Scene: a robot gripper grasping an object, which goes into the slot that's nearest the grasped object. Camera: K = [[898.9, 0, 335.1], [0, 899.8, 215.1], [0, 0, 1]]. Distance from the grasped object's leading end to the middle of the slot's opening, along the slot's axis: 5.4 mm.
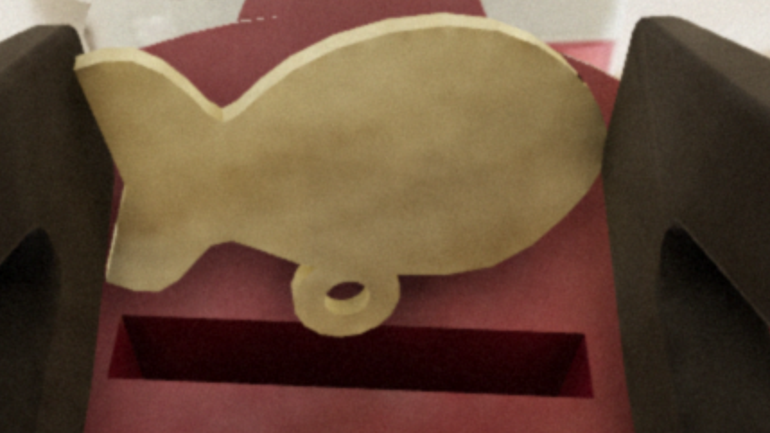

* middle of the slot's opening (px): [350, 355]
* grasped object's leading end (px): [344, 328]
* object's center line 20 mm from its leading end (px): [349, 145]
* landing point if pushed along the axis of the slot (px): [343, 357]
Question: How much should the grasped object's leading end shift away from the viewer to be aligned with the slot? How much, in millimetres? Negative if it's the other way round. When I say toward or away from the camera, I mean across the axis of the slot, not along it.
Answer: 0.3
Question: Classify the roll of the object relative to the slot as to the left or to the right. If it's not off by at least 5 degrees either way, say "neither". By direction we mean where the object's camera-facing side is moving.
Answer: right
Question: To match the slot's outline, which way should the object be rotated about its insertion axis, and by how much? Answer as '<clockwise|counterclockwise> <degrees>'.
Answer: clockwise 11
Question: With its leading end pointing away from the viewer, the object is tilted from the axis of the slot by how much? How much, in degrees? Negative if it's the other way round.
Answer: -14
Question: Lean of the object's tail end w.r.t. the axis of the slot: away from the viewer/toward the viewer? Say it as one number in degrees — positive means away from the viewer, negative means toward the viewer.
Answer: 14
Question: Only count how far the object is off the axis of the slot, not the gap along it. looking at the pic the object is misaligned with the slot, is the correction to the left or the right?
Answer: to the right
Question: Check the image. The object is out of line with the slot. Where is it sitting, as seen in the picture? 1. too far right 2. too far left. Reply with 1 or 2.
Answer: 2
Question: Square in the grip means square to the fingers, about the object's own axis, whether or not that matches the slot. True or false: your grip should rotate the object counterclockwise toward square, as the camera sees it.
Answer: False
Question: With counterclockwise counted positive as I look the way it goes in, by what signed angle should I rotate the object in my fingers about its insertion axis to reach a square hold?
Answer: -10°
